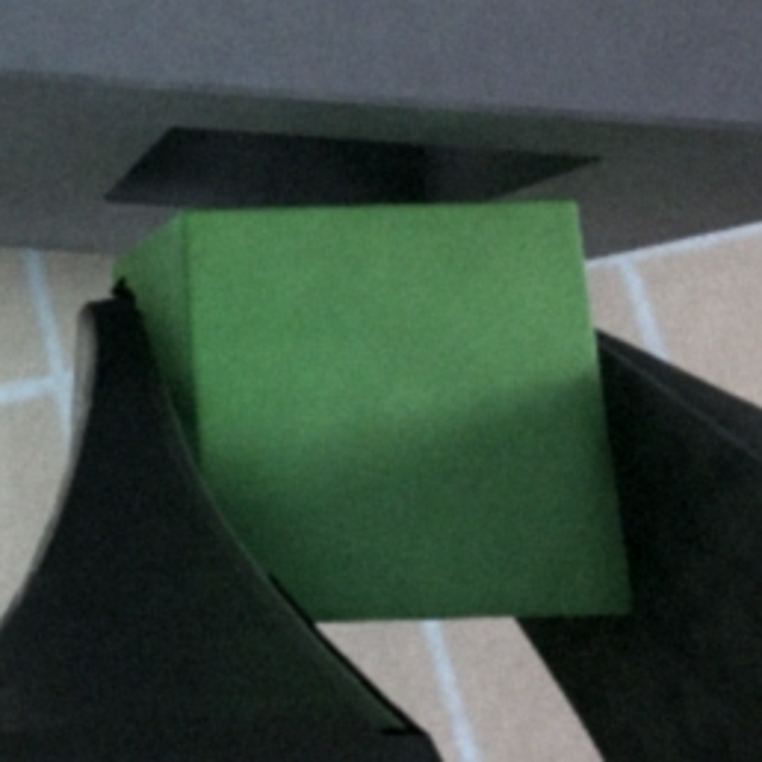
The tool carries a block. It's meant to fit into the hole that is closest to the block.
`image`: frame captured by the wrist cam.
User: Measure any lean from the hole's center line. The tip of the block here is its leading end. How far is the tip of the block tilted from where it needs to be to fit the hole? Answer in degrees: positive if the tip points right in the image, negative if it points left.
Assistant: -5.8°
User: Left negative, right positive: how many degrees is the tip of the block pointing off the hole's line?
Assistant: -5.8°
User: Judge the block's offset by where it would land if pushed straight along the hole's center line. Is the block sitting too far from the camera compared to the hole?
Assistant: No
